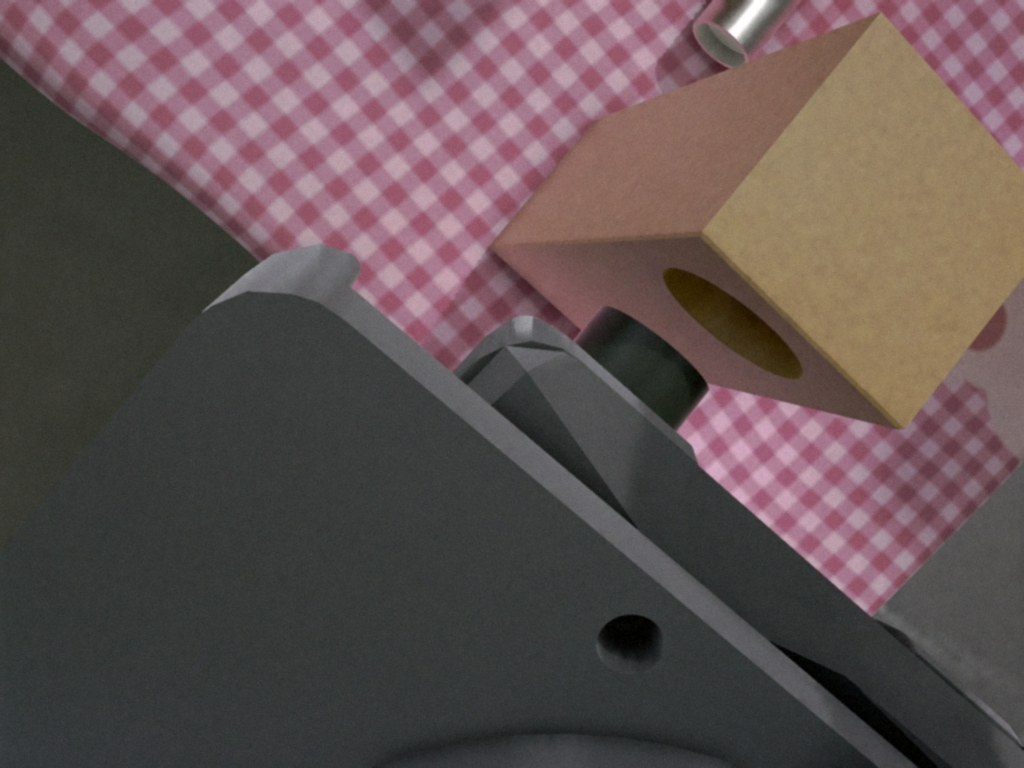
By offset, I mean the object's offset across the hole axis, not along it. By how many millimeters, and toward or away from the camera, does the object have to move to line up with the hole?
2 mm toward the camera.

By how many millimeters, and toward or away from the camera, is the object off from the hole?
2 mm away from the camera.

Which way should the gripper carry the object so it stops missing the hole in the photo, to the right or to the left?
It should carry it to the right.

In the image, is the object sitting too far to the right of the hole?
No
